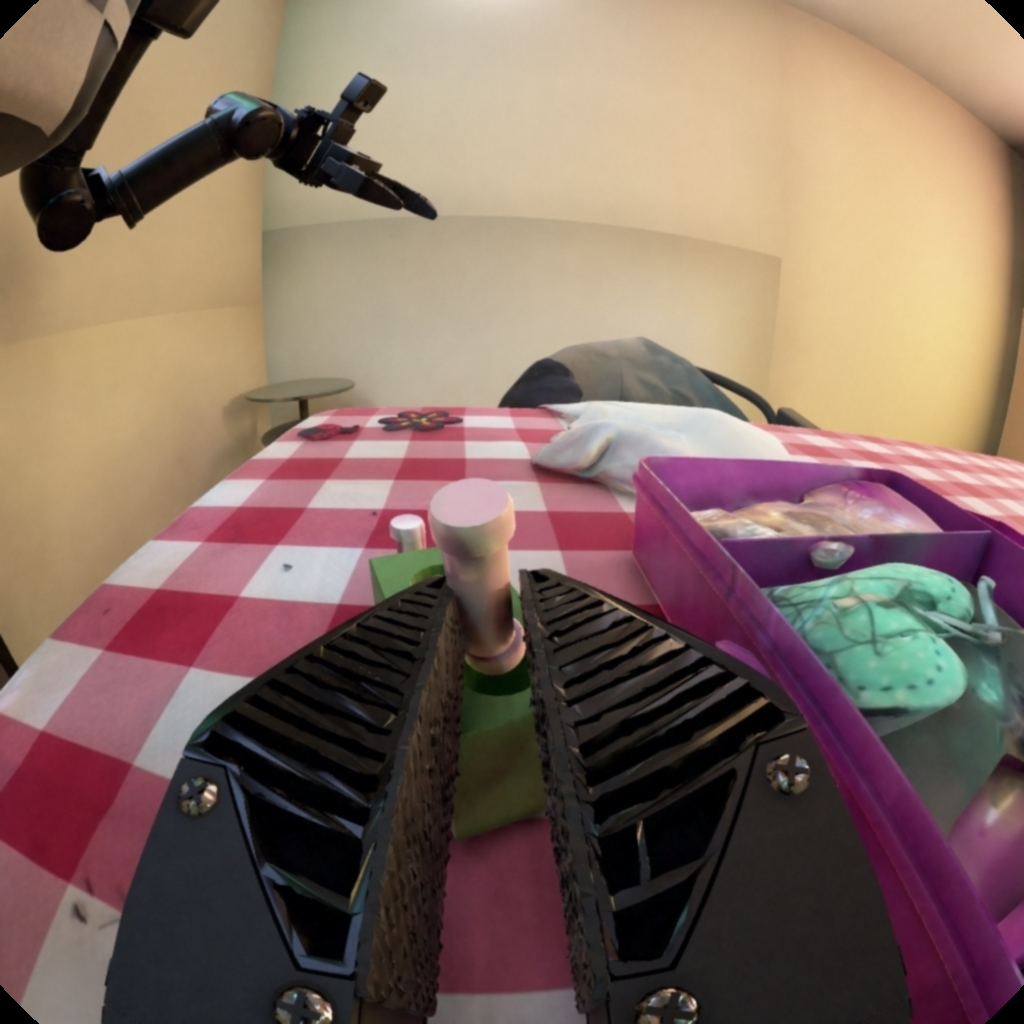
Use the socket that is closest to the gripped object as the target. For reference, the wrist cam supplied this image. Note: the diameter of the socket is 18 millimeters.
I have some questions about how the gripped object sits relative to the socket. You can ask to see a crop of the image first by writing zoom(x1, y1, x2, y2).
zoom(350, 410, 680, 740)
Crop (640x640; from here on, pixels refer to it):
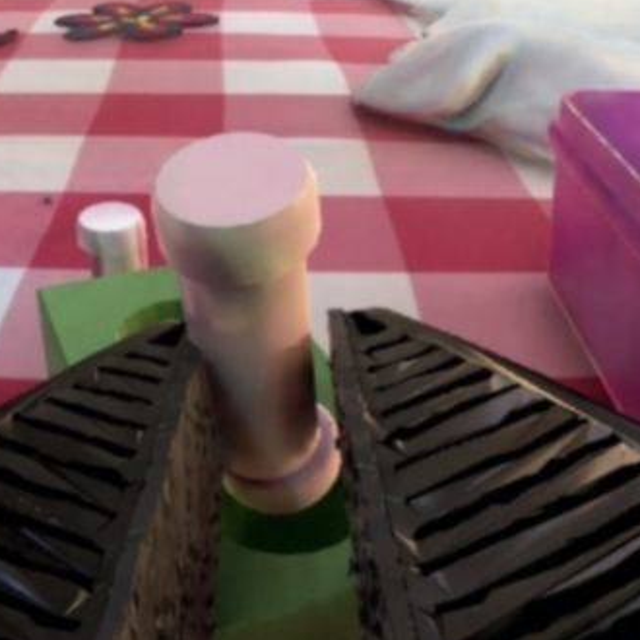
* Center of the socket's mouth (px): (287, 493)
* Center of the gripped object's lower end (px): (280, 469)
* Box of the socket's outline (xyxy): [201, 439, 373, 554]
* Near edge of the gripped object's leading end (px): (281, 520)
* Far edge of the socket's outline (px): (288, 438)
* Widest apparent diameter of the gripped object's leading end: 120 px
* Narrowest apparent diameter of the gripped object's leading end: 97 px
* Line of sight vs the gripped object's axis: 34°
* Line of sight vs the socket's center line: 47°
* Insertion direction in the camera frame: [-0.03, 0.91, 0.42]
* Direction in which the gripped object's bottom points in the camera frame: [0.06, 0.76, 0.64]
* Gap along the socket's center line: 2.0 mm
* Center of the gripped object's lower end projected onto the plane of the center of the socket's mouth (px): (280, 483)
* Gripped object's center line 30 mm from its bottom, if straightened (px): (286, 209)
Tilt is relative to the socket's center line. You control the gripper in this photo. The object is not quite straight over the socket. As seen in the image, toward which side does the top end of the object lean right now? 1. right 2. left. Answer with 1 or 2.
2
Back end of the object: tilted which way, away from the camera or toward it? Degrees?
Toward the camera, 15°
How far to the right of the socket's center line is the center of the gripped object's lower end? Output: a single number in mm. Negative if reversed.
-0.8
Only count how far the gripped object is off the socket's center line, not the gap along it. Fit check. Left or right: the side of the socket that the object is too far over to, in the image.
Left
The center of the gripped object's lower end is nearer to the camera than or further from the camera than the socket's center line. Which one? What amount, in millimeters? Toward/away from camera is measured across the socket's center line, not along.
Further, 1.6 mm
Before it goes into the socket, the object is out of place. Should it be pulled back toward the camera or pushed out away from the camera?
Pulled back
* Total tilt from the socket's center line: 16°
